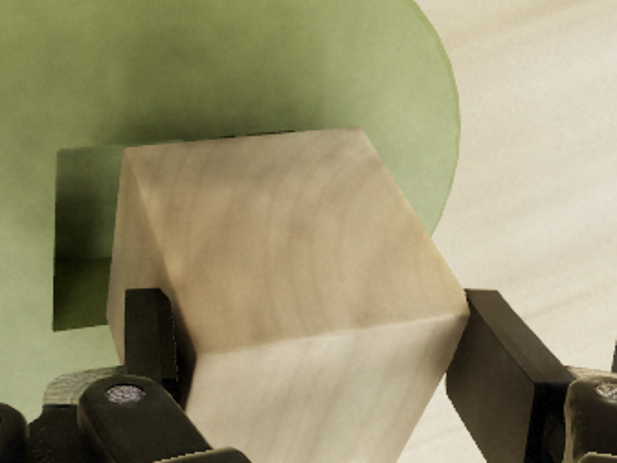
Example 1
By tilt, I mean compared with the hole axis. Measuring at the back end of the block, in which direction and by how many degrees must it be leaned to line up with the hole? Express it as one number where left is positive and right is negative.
-3°

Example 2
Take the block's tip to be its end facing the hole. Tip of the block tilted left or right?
Right

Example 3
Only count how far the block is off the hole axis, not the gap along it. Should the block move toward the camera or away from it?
away

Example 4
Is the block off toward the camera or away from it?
toward

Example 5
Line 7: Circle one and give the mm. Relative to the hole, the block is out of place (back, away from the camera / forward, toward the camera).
Forward, toward the camera, 1 mm

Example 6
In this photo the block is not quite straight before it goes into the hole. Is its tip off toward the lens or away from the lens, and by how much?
Toward the lens, 5°

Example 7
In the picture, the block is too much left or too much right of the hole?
Too much right
